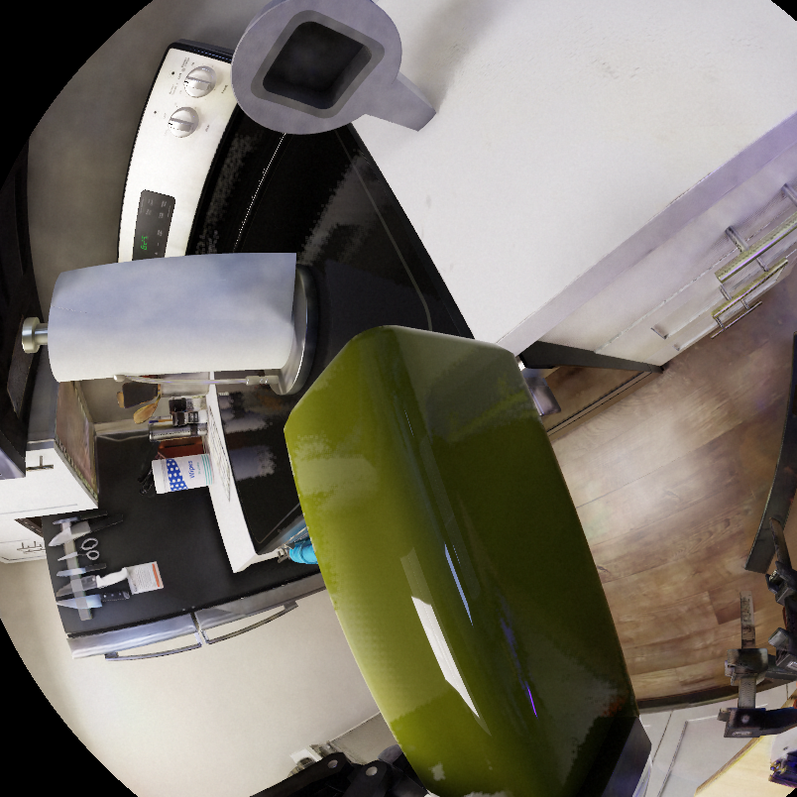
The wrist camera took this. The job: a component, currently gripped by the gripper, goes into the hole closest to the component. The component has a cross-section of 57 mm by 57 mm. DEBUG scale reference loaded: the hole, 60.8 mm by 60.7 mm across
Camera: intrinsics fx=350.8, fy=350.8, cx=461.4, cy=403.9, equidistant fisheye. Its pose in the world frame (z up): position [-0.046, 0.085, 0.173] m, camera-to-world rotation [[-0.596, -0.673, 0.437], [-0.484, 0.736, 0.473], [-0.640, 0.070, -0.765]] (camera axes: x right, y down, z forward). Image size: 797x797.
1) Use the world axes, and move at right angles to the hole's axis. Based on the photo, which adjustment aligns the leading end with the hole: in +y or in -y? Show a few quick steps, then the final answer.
Move right ≈ -0.2 mm, along [-0.29, -0.60, -0.75]
Move away from the camera ≈ -3.5 mm, along [0.32, 0.68, -0.66]
y: -0.2 × -0.6 + -3.5 × 0.68 = -2.3 mm
=> -y

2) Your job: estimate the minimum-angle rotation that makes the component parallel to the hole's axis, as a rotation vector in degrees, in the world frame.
[-1, -3, -3]

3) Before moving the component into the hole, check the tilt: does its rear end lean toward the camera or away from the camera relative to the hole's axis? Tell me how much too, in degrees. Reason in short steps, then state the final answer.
If it were straight, the component would be seen about 72° from end-on
It's seen about 68° from end-on
Its rear end leans 72 - 68 = 4° toward the camera, so its leading end points away from the camera
=> Toward, 4°

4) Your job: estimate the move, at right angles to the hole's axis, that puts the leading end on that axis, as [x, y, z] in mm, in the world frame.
[-1.1, -2.3, 2.5]

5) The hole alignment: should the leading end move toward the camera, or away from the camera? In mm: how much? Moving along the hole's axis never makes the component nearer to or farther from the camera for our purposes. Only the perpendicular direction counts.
Toward, 3.5 mm

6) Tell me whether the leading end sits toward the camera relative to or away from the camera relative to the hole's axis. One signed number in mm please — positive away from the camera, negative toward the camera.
3.5
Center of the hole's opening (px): (316, 67)
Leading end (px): (394, 382)
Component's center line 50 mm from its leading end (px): (449, 549)
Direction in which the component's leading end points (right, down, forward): [-0.33, -0.91, 0.26]
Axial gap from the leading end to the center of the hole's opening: 239.9 mm
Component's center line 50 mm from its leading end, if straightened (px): (449, 547)
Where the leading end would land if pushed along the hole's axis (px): (317, 71)
